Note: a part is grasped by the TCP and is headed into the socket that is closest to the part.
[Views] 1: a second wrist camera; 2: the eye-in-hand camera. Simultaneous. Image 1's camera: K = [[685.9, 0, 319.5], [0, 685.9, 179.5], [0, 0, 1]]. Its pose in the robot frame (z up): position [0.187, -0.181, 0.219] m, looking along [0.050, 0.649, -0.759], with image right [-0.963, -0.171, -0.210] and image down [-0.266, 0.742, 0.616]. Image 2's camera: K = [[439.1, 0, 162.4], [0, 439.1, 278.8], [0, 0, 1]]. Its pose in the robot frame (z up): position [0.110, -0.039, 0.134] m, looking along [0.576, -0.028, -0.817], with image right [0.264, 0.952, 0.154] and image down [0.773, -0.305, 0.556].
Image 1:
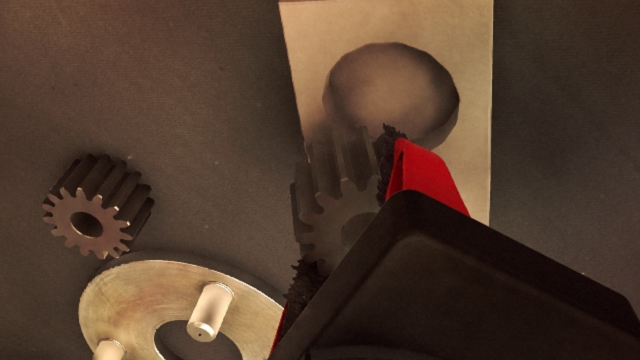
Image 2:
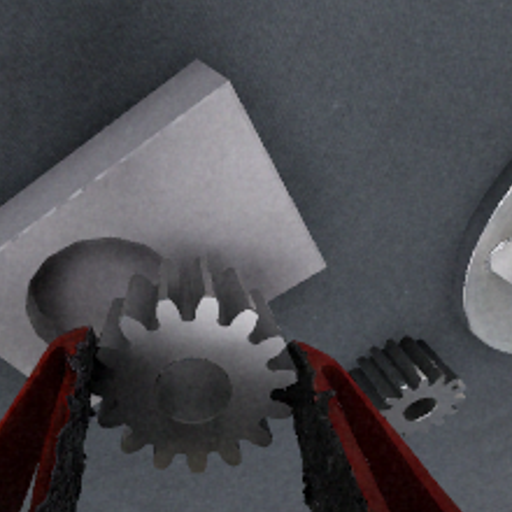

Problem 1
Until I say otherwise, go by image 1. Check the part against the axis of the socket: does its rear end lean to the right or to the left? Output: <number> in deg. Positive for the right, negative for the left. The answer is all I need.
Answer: 17

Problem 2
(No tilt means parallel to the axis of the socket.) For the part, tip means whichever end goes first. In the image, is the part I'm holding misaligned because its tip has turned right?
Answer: No

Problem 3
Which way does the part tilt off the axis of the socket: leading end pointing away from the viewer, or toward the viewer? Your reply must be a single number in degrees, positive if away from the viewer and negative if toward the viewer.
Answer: 5

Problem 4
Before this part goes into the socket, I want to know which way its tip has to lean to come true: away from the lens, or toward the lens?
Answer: Toward the lens

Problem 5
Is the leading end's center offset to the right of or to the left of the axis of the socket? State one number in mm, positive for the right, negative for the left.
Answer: -4.1

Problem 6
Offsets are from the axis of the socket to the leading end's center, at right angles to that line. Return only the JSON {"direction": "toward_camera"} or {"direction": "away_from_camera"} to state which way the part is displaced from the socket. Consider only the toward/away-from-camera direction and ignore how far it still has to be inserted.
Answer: {"direction": "away_from_camera"}

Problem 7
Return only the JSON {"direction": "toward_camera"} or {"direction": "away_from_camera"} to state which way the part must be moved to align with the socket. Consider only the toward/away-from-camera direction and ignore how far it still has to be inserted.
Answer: {"direction": "toward_camera"}

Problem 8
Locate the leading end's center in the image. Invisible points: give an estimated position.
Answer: [356, 181]

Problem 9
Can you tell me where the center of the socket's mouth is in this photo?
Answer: [389, 104]

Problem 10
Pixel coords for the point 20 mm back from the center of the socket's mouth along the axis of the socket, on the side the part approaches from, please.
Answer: [380, 140]

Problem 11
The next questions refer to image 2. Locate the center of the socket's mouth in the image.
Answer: [106, 305]

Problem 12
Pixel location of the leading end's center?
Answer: [188, 334]

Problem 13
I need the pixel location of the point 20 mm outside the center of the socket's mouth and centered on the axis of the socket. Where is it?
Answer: [110, 354]

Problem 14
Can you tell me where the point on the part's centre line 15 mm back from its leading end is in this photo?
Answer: [190, 365]

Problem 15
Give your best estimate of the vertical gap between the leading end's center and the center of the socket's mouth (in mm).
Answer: 17.8

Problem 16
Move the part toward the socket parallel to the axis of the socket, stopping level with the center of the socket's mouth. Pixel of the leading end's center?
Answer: [175, 294]

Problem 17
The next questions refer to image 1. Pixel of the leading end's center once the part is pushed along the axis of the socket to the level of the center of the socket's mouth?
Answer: [364, 149]

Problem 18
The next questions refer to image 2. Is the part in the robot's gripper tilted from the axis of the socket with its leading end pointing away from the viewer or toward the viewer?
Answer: away

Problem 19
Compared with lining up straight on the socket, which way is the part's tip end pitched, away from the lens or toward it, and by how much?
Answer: Away from the lens, 16°
